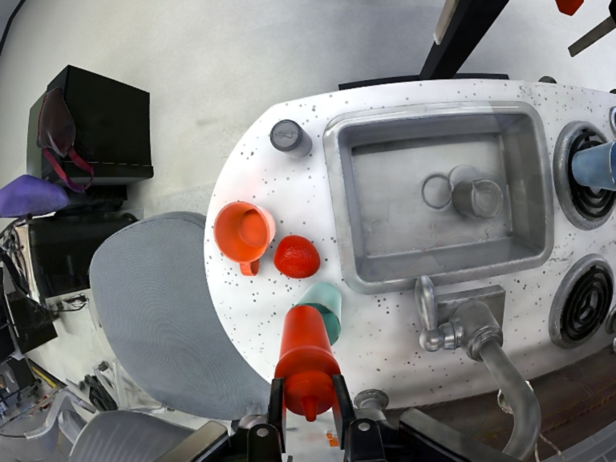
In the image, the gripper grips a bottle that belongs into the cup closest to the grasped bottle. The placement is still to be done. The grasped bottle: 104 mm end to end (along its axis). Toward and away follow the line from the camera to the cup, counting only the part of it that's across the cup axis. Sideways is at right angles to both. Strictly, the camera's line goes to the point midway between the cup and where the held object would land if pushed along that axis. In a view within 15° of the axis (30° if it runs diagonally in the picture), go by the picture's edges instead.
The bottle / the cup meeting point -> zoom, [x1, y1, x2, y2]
[170, 230, 360, 420]
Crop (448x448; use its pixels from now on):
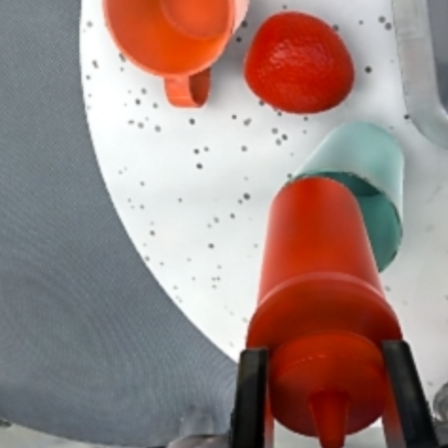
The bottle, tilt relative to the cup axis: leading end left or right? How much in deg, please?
Left, 13°
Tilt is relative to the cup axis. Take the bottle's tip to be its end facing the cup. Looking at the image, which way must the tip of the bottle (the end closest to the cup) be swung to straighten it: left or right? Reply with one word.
right
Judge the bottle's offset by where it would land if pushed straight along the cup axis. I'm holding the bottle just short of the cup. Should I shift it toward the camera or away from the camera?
I should shift it away from the camera.
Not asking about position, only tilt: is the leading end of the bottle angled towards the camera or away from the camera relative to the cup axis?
Away
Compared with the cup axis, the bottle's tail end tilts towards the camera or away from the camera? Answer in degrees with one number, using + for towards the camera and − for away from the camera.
5
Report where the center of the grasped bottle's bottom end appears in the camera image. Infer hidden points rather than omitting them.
(314,216)
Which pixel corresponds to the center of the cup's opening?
(334,229)
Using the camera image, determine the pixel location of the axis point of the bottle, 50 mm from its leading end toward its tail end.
(320,299)
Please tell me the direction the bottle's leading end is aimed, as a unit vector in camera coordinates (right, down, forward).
[-0.05, -0.14, 0.99]
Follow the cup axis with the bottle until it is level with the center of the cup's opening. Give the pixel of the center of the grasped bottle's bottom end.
(319,205)
